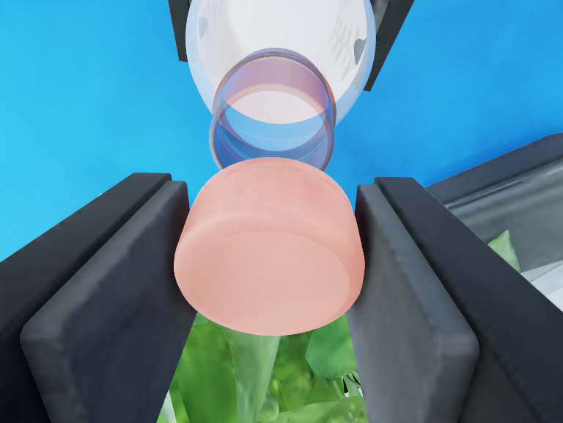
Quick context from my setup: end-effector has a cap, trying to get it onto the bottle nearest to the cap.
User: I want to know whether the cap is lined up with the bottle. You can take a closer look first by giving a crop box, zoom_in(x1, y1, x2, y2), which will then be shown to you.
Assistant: zoom_in(100, 0, 400, 300)
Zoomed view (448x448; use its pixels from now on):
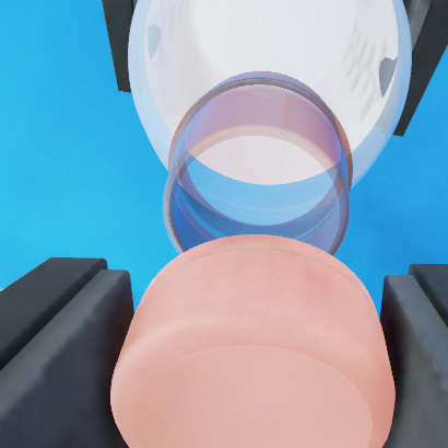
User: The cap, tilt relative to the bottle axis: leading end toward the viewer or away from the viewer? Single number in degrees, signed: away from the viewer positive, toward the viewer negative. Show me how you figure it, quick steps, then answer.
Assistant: If it were straight, the cap would be seen about 41° from end-on
It's seen about 42° from end-on
Its tail end leans 42 - 41 = 1° away from the viewer, so its leading end points toward the viewer
Final answer: -1
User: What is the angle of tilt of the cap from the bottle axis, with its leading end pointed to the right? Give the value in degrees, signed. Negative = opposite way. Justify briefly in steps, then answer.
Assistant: Leading end at (258,334)
10 mm back along its center line: (254,395)
If it were straight, that would be at (254,394)
The difference has a component of 0.6 px to the right
At about 9.1 px/mm, that's 0.6 / 9.1 = 0.1 mm
Its tail end leans asin(0.1 / 10) = 1° that way, so its leading end points to the left
Final answer: -1
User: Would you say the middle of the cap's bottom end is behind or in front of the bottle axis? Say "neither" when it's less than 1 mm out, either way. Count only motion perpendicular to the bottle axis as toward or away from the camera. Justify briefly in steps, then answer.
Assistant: Leading end at (258,334), bottle at (256,218)
Gap along the axis ≈ 13.4 mm
Pushed straight on, it lands at (262,274)
Its miss has a component of 55.5 px away from the viewer
Scale that way ≈ 6.2 px/mm
Offset = 55.5 / 6.2 = 9.0 mm
Final answer: Behind
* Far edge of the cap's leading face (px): (250,411)
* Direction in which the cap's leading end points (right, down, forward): [0.02, -0.64, 0.77]
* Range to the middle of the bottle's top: 7.1 cm
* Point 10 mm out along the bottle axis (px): (252,258)
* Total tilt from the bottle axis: 1°
